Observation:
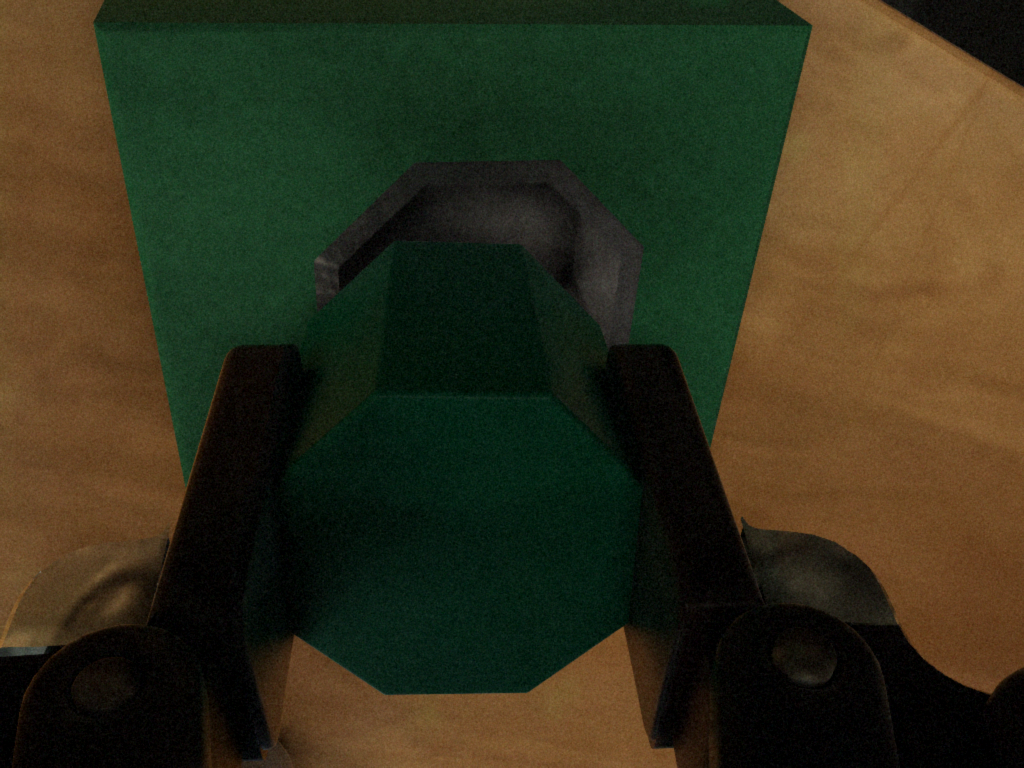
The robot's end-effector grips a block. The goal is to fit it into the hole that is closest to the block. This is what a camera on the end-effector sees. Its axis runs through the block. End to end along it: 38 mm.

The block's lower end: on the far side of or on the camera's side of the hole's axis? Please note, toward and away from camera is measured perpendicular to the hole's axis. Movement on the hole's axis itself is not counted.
far side

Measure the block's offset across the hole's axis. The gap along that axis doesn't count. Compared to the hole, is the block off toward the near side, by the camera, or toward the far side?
Toward the far side, 0.8 mm.

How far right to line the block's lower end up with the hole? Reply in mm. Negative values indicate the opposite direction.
5.7

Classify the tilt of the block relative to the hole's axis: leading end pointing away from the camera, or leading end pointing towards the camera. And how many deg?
away, 9.5 degrees

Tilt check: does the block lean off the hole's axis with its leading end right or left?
right

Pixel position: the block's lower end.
(454, 374)

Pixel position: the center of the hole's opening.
(481, 311)

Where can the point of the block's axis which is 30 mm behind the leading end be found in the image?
(457, 511)

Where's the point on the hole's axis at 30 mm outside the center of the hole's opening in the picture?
(522, 451)

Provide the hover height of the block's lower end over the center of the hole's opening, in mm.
11.4 mm

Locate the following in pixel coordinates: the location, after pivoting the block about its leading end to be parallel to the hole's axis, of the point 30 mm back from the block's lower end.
(493, 539)

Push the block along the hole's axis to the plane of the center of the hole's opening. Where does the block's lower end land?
(443, 326)
